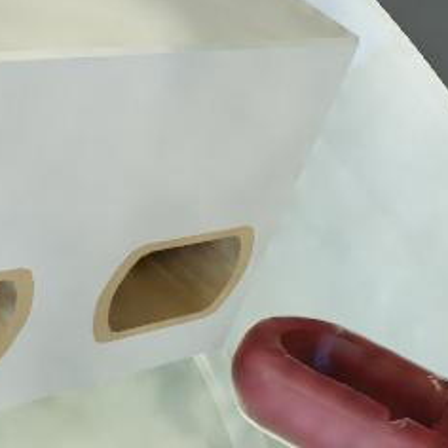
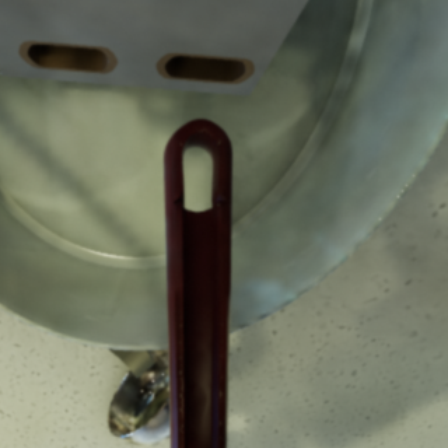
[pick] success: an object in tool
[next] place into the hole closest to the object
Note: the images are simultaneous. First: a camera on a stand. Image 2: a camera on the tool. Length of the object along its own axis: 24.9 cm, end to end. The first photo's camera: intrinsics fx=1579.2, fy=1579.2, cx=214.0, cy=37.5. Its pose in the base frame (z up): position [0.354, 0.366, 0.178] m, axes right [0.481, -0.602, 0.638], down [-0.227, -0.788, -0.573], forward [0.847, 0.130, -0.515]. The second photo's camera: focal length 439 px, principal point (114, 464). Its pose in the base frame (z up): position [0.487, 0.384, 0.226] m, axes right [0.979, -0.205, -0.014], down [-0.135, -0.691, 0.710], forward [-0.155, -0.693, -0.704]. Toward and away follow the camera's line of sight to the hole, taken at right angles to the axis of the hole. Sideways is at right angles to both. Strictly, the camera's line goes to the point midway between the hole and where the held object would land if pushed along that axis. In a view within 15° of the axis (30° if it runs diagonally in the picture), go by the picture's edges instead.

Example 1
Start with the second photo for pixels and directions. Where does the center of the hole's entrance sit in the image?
(204, 69)
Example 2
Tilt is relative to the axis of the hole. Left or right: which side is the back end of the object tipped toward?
Right
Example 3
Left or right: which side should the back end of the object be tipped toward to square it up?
Left
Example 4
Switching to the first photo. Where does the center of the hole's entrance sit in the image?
(176, 283)
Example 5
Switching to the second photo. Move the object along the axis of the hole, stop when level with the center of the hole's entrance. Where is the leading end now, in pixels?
(203, 69)
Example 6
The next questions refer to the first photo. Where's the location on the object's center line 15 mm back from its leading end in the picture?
(352, 402)
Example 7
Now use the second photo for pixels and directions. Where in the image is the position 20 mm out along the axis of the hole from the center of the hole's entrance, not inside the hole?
(195, 152)
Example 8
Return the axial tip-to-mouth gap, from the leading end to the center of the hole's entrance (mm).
12.4 mm
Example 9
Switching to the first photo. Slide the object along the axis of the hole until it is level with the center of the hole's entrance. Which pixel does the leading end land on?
(174, 284)
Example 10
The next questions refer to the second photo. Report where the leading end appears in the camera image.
(197, 121)
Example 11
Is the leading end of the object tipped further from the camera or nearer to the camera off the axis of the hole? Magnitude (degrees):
Further, 9 deg
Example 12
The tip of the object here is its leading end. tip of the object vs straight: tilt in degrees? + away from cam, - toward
+9°
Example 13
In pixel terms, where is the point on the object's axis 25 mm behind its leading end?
(197, 214)
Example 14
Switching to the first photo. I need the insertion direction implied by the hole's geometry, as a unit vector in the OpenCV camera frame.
[-0.68, -0.49, 0.54]
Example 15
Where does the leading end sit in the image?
(245, 344)
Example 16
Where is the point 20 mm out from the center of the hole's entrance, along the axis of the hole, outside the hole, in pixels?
(293, 382)
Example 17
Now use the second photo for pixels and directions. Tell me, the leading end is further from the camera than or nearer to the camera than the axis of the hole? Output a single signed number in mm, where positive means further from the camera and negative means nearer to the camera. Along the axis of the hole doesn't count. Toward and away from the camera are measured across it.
0.0
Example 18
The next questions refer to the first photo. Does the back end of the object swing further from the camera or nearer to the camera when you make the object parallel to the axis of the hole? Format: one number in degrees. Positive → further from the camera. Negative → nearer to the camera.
0
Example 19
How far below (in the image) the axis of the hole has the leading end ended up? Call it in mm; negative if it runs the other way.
0.3
